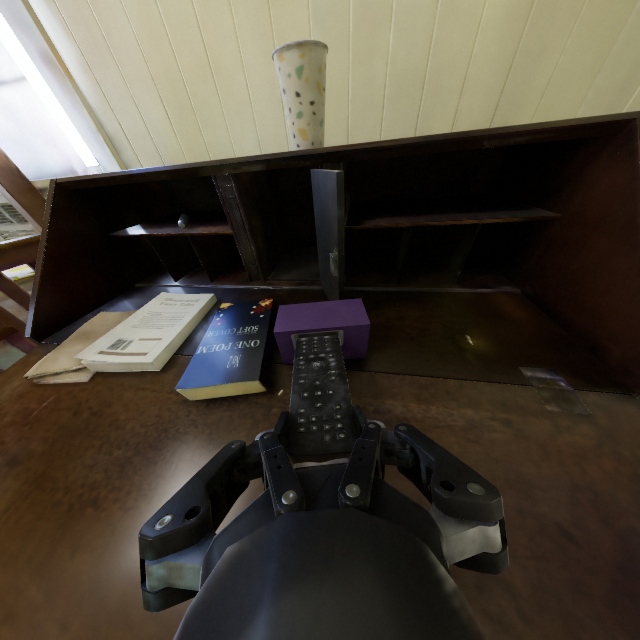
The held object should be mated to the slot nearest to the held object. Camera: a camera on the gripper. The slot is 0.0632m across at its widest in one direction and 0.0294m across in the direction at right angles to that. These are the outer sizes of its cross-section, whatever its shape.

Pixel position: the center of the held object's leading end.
[317, 342]
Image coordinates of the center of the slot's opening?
[317, 340]
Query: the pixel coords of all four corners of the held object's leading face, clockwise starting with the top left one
[297, 337], [337, 334], [337, 346], [299, 349]
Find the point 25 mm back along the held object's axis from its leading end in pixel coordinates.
[318, 355]
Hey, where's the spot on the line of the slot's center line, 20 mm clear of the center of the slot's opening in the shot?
[318, 351]
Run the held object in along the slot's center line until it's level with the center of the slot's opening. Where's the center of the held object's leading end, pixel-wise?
[317, 339]
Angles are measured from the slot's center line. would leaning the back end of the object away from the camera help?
yes
